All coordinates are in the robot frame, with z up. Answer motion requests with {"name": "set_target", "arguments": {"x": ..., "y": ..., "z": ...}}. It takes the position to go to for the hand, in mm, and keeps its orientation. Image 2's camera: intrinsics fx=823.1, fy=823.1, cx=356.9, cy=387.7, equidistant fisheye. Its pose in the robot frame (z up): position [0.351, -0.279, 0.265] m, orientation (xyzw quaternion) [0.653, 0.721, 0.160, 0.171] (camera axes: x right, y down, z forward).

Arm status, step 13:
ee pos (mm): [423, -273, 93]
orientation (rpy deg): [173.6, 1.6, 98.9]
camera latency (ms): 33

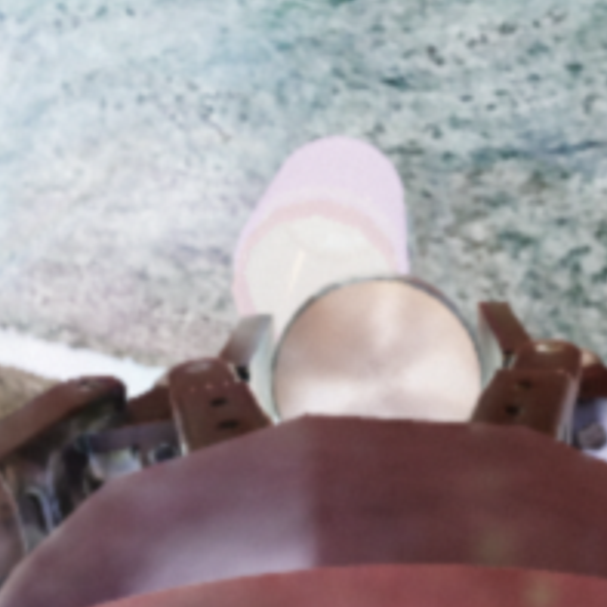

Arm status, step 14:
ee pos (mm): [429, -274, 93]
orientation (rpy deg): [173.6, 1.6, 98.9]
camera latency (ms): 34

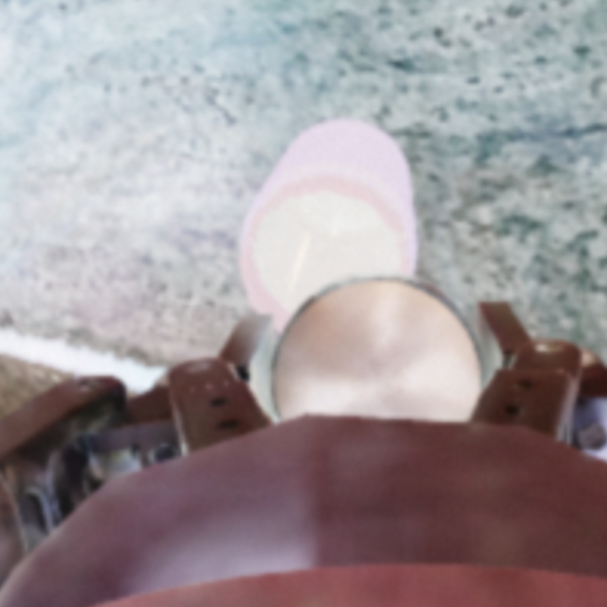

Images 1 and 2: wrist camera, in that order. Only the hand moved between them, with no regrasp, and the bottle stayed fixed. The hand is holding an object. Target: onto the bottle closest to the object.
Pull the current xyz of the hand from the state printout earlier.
[429, -274, 93]
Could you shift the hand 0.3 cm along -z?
{"name": "set_target", "arguments": {"x": 429, "y": -274, "z": 90}}
